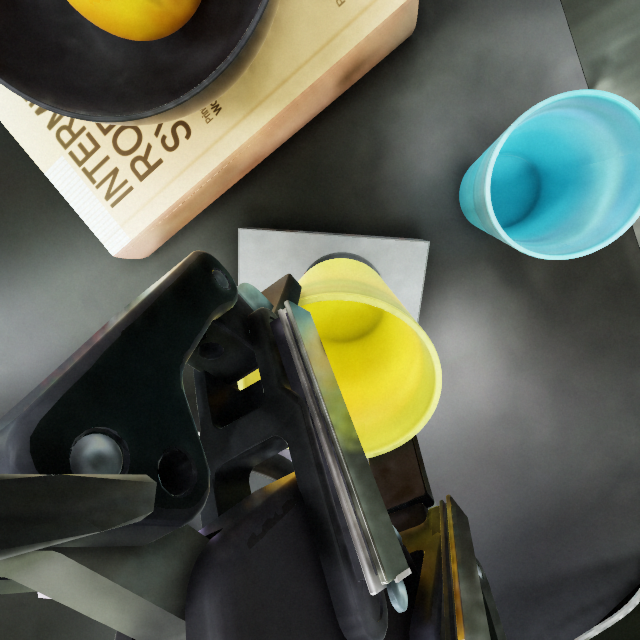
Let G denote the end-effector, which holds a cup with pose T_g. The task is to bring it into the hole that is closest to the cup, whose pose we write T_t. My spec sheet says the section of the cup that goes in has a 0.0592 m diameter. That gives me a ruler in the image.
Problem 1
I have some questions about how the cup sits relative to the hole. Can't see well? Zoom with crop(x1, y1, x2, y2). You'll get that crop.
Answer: crop(240, 180, 470, 410)
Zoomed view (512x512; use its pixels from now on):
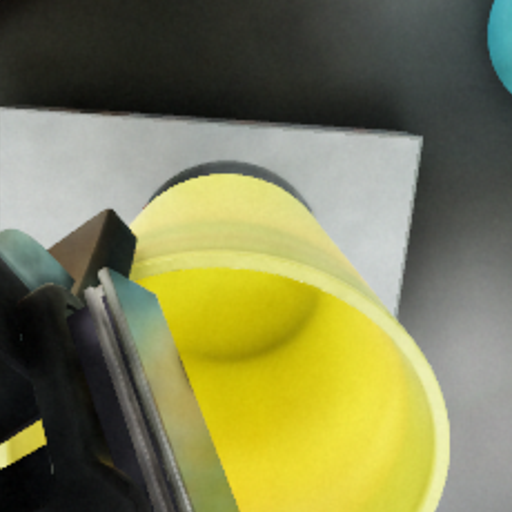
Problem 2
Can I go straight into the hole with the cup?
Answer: Not yet. Swing the cup's back end 10° up in the image, pivoting on its leading end. Shift the cup 3.1 mm down in the image. Then slide it straight in.
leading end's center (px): (224, 271)
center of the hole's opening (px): (225, 255)
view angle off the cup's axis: 23°
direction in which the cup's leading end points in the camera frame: [0.06, -0.43, 0.90]
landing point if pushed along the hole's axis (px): (227, 245)
